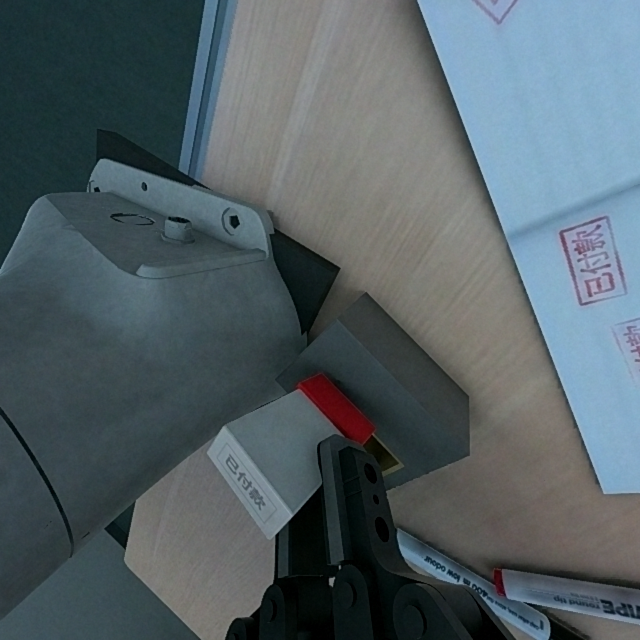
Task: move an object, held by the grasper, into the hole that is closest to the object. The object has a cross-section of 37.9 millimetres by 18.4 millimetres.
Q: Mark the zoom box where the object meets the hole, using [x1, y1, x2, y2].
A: [130, 290, 480, 640]
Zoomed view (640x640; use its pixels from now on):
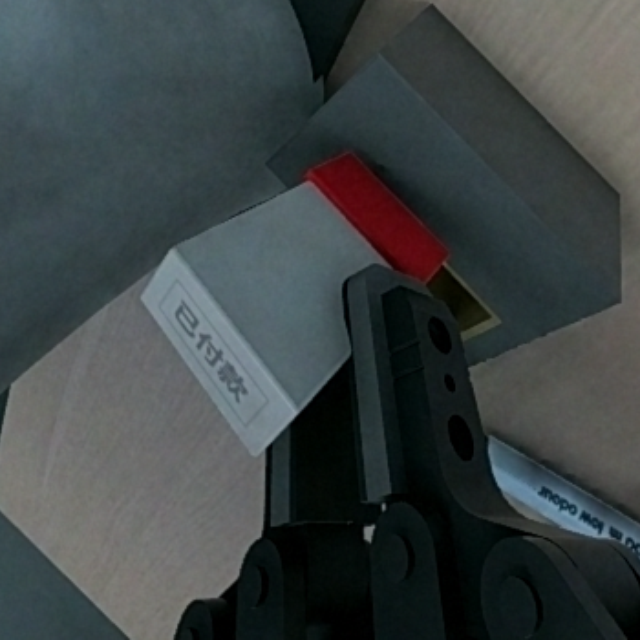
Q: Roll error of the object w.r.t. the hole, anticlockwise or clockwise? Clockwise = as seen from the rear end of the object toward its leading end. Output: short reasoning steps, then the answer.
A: Across its leading end, its midline runs from (333, 172) to (431, 274)
Matched to the hole, that would run from (340, 164) to (422, 282)
So it's rolled about 11° anticlockwise
Answer: Anticlockwise
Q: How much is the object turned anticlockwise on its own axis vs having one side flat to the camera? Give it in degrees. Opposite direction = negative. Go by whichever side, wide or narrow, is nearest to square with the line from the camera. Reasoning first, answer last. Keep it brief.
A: Across its leading end, its midline runs from (333, 172) to (431, 274)
Square to the camera, that would run from (340, 164) to (422, 281)
So it's rolled about 11° anticlockwise
Answer: 11
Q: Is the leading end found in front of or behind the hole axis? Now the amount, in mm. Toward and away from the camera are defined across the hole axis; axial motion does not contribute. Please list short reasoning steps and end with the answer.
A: Leading end at (380, 221), hole at (423, 280)
Gap along the axis ≈ 10.3 mm
Pushed straight in, it lands at (393, 200)
Its miss has a component of 53.4 px toward the viewer
Scale that way ≈ 2.54 px/mm
Offset = 53.4 / 2.54 = 21.0 mm
Answer: 21.0 mm in front
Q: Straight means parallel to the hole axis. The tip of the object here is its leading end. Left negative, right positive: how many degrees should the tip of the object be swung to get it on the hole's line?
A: -10°
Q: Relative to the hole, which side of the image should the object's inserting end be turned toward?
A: Left
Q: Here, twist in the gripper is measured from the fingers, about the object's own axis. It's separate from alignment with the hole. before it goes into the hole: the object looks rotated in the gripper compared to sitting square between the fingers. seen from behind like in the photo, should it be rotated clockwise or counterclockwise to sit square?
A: clockwise
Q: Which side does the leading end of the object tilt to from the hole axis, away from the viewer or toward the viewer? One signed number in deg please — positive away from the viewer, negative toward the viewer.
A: 12
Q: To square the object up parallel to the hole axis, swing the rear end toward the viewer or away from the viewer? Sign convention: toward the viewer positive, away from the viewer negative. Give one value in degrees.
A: -12
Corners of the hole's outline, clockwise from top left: (359, 246), (399, 218), (493, 317), (447, 339)
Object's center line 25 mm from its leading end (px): (333, 256)
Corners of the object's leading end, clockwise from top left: (350, 150), (452, 252), (411, 295), (317, 194)
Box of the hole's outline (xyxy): [359, 218, 493, 339]
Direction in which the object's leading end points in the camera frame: [0.49, -0.07, 0.87]
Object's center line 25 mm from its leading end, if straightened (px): (341, 284)
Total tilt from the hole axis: 16°
